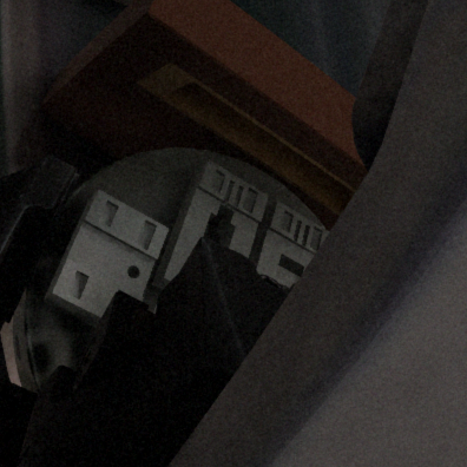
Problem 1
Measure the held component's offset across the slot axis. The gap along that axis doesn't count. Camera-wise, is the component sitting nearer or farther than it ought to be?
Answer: farther
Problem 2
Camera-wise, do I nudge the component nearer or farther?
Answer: nearer
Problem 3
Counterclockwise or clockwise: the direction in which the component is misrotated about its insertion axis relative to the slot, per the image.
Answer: counterclockwise
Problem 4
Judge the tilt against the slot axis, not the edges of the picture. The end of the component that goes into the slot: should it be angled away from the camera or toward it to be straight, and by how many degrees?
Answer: Toward the camera, 14°
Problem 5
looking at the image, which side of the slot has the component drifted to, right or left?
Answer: left
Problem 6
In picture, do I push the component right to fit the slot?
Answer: Yes
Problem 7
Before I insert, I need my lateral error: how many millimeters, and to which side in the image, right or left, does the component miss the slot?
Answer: 2.1 mm, left
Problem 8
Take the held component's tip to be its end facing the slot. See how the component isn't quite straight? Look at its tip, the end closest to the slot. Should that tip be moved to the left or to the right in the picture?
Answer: Right
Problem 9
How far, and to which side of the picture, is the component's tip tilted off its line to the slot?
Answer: 4° to the left
